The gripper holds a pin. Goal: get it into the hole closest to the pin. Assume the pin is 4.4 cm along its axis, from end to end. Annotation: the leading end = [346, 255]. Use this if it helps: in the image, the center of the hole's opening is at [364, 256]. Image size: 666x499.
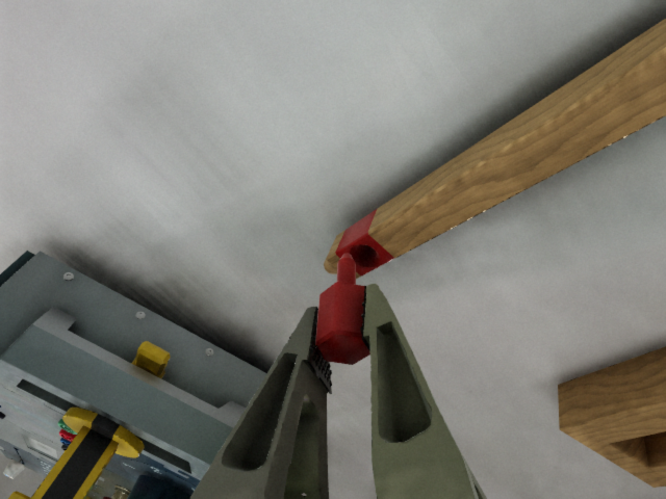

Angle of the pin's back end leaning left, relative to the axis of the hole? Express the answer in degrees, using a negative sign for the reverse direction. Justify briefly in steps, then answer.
Leading end at [346, 255]
30 mm back along its center line: [345, 315]
If it were straight, that would be at [321, 315]
The difference has a component of 22.0 px right
At about 2.92 px/mm, that's 22.0 / 2.92 = 7.5 mm
Its back end leans asin(7.5 / 30) = 14° that way, so its leading end points left
Answer: -14
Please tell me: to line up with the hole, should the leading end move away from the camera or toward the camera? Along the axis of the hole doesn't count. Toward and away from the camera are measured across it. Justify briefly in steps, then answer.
Leading end at [346, 255], hole at [364, 256]
Gap along the axis ≈ 5.0 mm
Pushed straight in, it lands at [350, 246]
Its miss has a component of 3.6 px toward the camera
Scale that way ≈ 1.7 px/mm
Offset = 3.6 / 1.7 = 2.1 mm
Answer: Away
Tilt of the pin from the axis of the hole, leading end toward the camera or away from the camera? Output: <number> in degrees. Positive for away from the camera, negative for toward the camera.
+7
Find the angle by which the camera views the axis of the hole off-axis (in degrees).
47°
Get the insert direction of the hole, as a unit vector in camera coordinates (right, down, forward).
[0.31, -0.68, 0.67]
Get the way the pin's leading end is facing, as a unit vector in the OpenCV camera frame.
[0.04, -0.67, 0.74]
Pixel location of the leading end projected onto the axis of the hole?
[361, 265]
